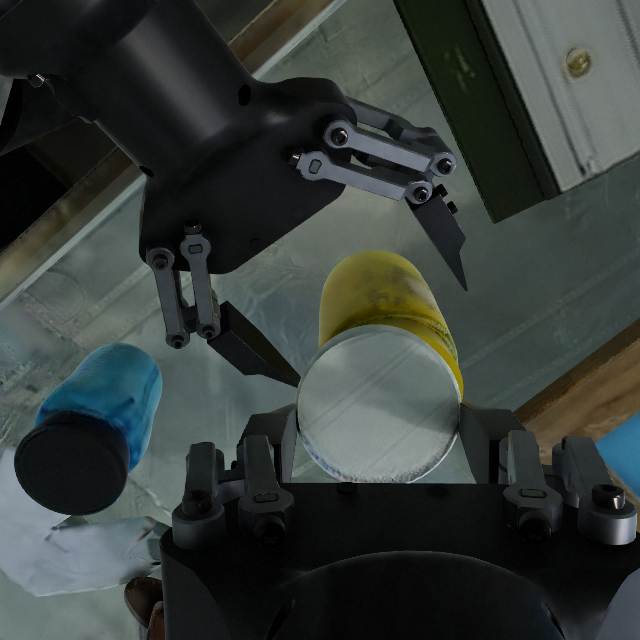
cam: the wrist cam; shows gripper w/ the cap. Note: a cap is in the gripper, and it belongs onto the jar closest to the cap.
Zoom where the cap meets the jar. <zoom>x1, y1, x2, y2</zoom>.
<zoom>220, 270, 490, 540</zoom>
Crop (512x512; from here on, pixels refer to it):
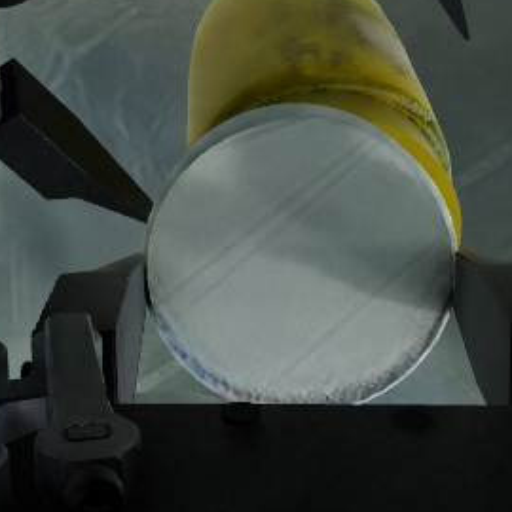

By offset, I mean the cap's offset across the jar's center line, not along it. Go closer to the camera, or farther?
Farther.

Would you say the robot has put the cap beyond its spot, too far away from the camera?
No

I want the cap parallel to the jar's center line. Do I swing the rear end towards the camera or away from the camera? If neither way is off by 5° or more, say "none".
Away

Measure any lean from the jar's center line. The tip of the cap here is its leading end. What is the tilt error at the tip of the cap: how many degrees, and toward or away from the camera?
13° away from the camera

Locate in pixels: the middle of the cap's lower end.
[295, 244]

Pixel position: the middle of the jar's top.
[329, 235]

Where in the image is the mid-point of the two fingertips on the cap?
[295, 260]

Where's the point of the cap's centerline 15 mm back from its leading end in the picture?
[298, 268]

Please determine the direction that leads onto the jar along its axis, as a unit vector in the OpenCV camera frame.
[0.01, -0.40, 0.92]

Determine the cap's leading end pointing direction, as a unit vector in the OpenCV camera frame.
[0.05, -0.18, 0.98]

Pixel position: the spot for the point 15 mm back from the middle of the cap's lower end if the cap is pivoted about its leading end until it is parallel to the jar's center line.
[301, 285]

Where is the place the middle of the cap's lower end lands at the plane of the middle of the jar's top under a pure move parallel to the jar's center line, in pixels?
[293, 226]
